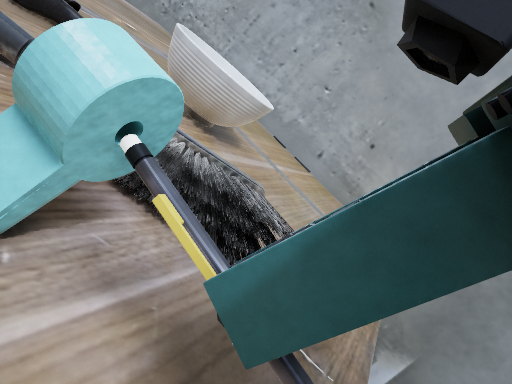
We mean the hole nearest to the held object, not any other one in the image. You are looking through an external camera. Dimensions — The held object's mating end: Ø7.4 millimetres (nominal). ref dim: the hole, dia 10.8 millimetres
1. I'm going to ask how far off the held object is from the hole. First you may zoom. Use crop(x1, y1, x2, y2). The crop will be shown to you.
crop(80, 110, 180, 210)
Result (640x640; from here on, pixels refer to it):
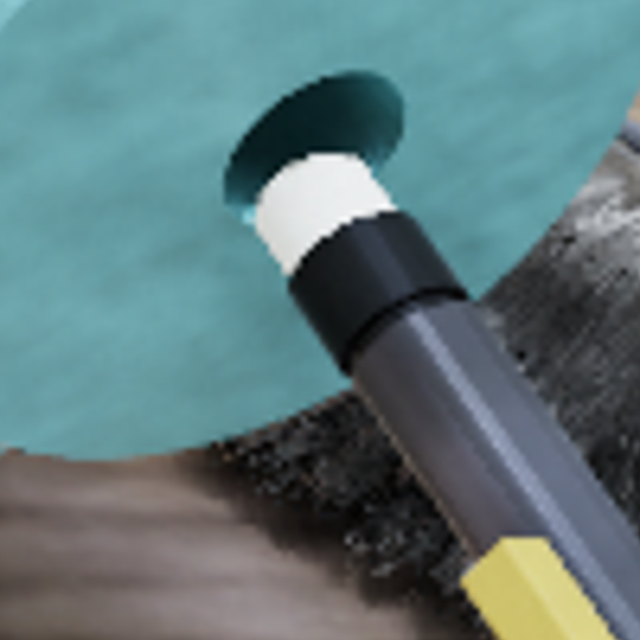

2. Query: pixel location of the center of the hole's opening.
(316, 151)

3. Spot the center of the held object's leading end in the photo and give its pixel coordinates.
(303, 187)

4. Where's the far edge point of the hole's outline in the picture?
(354, 196)

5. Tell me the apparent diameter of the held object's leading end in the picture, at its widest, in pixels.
124 px

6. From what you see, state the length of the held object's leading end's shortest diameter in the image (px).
64 px

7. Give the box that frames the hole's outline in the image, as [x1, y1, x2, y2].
[223, 71, 405, 228]

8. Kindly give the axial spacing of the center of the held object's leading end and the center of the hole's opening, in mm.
3.0 mm

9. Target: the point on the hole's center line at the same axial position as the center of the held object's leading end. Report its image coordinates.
(349, 189)

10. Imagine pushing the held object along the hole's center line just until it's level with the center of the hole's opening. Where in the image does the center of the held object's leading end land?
(270, 148)

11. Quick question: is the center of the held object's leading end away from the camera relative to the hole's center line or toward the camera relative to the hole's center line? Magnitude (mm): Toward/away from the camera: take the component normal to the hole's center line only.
Toward, 2.7 mm

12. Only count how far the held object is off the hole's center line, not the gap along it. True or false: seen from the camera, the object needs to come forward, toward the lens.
False

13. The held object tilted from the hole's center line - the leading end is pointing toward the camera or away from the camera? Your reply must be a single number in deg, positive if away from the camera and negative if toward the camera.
-3

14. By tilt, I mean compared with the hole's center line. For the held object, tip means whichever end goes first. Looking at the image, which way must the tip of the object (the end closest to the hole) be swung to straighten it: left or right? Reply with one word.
left

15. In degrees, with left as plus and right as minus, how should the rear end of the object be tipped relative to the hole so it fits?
-5°
